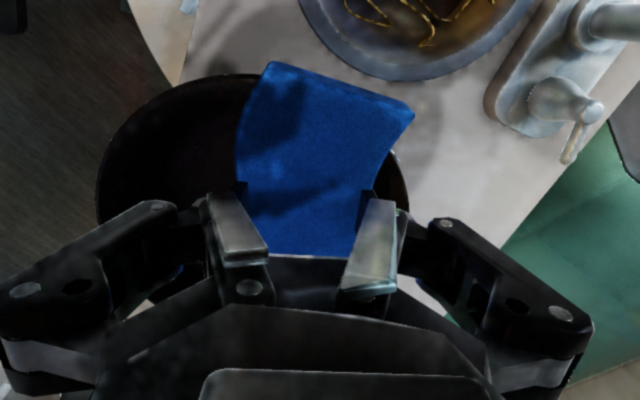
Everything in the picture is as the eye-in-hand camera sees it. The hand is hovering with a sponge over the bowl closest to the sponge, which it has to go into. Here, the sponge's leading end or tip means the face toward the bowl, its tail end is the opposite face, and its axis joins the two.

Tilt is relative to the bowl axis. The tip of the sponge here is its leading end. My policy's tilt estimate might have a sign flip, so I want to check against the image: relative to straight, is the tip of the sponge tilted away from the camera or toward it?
The tip is tilted toward the camera.
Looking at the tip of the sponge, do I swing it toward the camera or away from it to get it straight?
Away
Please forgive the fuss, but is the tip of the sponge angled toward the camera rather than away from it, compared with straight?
Yes
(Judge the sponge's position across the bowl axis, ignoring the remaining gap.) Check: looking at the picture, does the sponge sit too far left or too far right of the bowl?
Too far right
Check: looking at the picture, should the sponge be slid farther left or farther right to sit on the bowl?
Farther left
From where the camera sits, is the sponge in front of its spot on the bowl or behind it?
in front
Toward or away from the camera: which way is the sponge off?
Toward the camera
